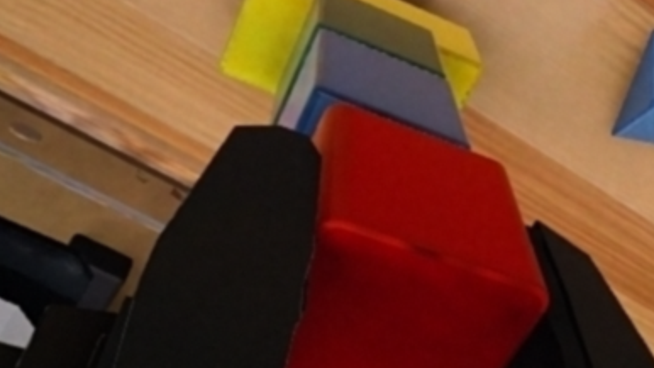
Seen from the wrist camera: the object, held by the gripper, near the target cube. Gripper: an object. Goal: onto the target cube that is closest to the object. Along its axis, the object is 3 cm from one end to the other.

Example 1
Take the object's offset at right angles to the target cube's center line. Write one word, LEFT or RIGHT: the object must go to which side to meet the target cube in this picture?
LEFT
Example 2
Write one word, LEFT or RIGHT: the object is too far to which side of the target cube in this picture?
RIGHT
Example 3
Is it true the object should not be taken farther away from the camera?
No
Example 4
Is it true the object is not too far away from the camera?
Yes
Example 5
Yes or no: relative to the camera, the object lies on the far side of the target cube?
No
